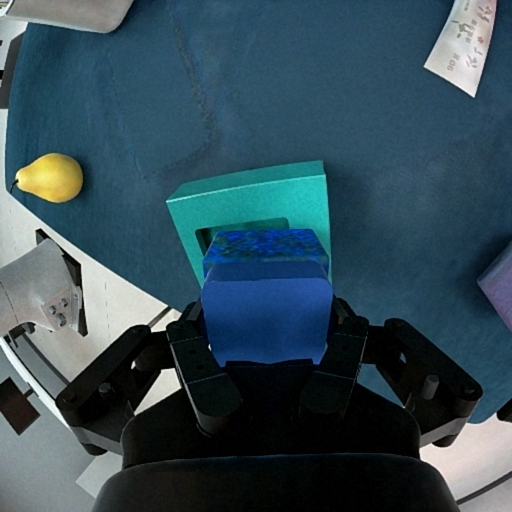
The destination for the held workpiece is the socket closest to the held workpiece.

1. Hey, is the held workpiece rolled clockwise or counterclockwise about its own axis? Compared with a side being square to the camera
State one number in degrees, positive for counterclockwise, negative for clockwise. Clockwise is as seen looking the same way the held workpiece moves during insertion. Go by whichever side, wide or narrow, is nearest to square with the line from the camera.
-1
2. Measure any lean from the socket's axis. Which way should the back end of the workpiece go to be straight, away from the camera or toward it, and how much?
Away from the camera, 12 degrees.
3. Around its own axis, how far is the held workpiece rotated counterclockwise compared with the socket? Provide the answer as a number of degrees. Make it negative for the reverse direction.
-9
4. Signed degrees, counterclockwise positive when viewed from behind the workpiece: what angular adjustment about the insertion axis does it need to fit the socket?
+9
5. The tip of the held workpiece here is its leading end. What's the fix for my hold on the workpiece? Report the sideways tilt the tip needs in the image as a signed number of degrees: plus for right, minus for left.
3°
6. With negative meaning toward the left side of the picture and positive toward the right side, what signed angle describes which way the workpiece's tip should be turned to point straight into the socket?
+3°
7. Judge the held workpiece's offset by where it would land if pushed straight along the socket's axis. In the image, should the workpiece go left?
Yes
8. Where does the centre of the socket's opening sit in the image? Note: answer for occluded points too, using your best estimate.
(248, 262)
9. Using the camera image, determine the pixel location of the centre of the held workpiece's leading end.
(265, 274)
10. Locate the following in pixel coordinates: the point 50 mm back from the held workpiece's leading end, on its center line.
(267, 319)
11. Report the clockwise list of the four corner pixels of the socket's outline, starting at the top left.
(193, 229), (287, 216), (298, 290), (219, 296)
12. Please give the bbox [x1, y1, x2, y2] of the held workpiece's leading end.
[215, 228, 314, 312]
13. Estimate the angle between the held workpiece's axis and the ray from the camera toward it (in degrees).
28°
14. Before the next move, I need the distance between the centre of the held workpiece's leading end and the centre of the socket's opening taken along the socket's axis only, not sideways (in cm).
1.13 cm
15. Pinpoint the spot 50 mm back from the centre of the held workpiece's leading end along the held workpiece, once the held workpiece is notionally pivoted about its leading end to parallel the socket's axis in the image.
(259, 332)
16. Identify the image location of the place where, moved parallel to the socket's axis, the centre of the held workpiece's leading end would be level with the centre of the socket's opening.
(267, 264)
